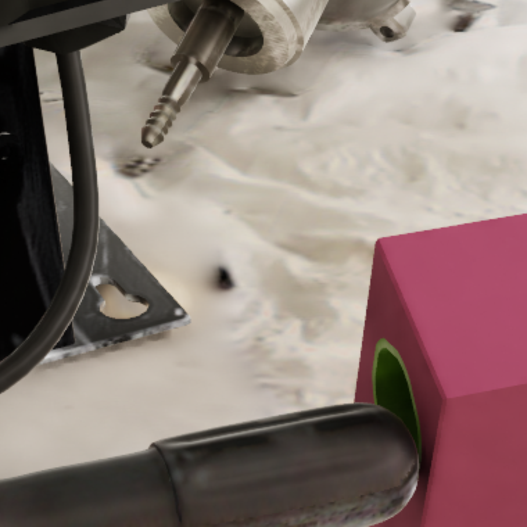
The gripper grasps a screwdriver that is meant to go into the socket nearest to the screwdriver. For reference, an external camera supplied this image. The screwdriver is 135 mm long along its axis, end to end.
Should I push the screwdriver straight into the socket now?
Not yet. Swing the screwdriver's tail end 3° away from the camera, pivoting on its leading end. Shift the screwdriver 7.1 mm up in the image and 8.4 mm away from the camera. Then guide it straight in.
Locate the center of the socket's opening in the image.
(396, 413)
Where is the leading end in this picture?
(409, 454)
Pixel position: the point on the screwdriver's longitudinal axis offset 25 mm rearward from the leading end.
(266, 483)
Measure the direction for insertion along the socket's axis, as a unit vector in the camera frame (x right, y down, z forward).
[0.94, -0.15, 0.31]
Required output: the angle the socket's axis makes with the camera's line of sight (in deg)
74
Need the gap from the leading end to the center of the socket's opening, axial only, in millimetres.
1.4
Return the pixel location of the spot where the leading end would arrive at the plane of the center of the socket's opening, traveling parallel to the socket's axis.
(417, 452)
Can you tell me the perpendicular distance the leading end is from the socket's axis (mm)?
11.0
